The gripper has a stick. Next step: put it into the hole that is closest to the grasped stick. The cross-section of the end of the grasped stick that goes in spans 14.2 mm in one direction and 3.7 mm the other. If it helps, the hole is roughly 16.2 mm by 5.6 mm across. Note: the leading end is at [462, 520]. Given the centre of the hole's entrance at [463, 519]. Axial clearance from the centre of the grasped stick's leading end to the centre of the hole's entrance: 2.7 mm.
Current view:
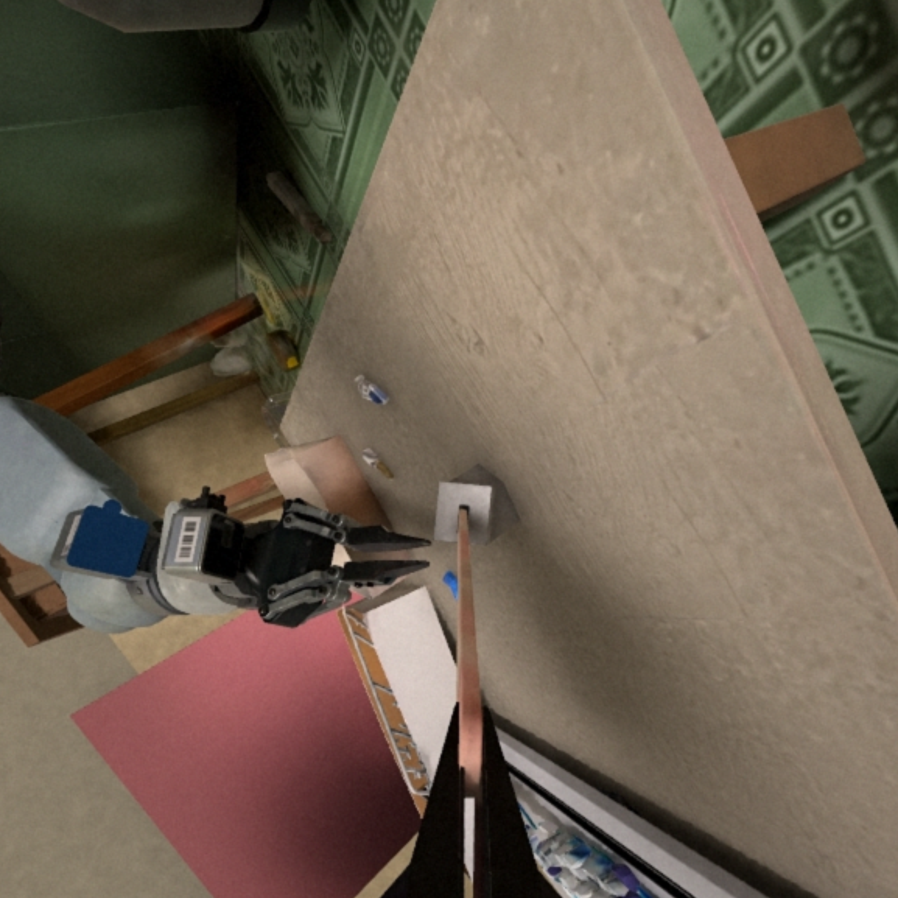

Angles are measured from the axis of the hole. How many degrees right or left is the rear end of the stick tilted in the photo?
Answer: 8° right.
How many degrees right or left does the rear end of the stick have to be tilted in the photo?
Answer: 8° left.
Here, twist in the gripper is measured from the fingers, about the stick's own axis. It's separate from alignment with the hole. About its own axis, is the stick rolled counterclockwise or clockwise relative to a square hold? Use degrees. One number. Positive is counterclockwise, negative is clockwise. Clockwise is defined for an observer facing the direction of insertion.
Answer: 1
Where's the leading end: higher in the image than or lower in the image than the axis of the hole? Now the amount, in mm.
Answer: Lower, 0.4 mm
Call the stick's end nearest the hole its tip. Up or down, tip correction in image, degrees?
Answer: Down 13°
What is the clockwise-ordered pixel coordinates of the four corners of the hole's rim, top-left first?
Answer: [459, 504], [469, 505], [466, 535], [456, 534]
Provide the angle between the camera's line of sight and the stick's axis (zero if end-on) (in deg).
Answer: 13°
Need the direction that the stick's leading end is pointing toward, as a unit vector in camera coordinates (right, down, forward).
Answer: [-0.06, -0.17, 0.98]
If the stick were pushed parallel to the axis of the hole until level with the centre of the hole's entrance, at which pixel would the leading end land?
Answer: [462, 520]
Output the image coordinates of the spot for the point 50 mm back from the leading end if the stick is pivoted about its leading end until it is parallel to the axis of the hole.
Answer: [447, 520]
